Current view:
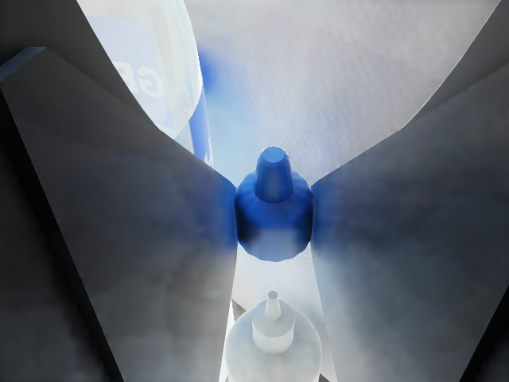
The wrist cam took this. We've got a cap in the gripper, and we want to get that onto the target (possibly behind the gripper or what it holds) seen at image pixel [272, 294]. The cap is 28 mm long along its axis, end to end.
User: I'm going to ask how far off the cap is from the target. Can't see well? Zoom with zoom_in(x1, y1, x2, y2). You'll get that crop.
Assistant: zoom_in(120, 110, 380, 370)
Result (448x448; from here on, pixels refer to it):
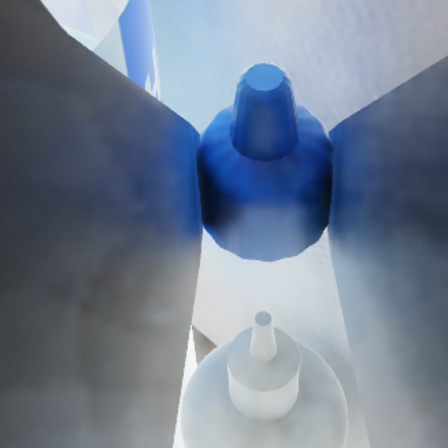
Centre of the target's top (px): (263, 318)
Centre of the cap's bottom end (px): (265, 201)
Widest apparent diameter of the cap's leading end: 135 px
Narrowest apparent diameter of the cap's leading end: 114 px
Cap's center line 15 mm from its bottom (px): (264, 141)
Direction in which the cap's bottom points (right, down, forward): [0.04, 0.60, 0.80]
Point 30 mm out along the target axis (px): (262, 210)
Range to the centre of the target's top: 13.5 cm
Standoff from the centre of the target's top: 31.9 mm
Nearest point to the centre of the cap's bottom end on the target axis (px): (262, 202)
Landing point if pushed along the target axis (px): (265, 317)
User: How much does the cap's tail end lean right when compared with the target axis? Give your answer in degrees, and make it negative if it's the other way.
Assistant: 0
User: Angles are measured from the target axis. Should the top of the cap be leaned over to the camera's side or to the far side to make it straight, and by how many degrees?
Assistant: To the far side, 9 degrees.
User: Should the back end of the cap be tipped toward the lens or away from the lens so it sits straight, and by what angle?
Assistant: Away from the lens, 9°
